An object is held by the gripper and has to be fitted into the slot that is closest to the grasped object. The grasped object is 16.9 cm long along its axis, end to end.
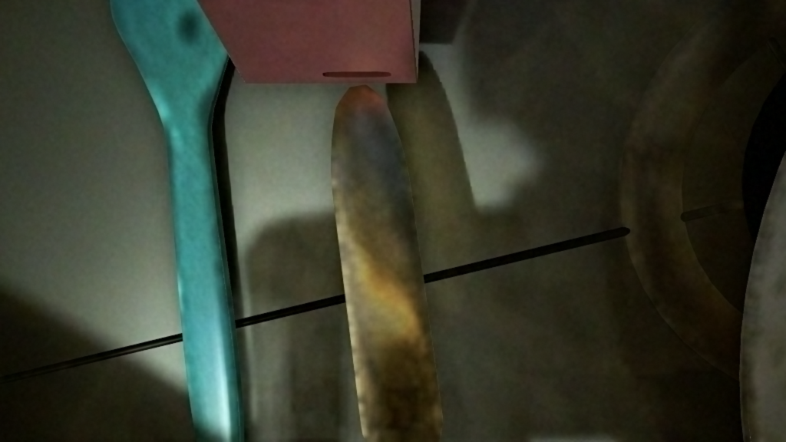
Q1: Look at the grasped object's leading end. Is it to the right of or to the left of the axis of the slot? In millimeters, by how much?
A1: 0.6 mm right
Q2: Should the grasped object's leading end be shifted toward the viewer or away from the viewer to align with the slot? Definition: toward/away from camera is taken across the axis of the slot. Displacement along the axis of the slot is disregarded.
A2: toward
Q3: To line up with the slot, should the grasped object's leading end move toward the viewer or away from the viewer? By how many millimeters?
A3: 3.1 mm toward
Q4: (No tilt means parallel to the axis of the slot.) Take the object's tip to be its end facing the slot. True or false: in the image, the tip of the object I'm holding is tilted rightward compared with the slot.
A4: False
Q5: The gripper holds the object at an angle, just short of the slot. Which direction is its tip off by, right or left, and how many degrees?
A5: Left, 11 degrees
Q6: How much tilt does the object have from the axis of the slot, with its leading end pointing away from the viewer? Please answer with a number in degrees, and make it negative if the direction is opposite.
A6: -11
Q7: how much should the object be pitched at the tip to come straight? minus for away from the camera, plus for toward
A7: -11°
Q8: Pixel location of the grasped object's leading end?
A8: (358, 86)
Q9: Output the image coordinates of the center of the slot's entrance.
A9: (356, 74)
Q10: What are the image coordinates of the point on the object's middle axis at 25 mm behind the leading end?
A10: (370, 191)
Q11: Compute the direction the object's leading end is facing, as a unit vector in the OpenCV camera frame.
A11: [-0.12, -0.99, 0.12]
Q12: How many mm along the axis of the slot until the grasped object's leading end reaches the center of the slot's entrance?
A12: 1.1 mm
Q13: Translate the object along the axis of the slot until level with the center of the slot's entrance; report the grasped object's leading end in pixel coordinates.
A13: (358, 81)
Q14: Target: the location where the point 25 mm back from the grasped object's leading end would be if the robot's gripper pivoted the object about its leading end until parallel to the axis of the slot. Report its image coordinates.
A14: (350, 185)
